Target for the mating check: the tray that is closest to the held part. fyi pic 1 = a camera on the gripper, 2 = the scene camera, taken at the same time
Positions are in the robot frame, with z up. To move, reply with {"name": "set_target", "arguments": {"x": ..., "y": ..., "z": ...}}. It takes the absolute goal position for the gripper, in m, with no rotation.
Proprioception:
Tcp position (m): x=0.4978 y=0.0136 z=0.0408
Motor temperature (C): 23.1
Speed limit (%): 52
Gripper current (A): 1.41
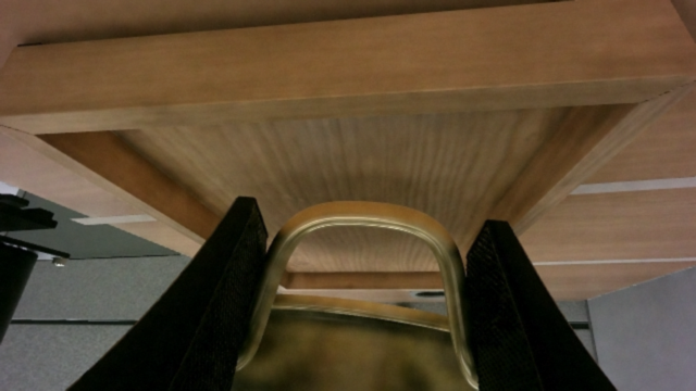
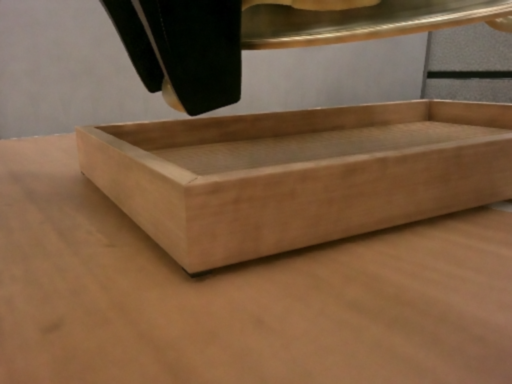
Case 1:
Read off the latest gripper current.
1.41 A

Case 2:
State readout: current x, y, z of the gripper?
x=0.4978 y=0.0136 z=0.0408
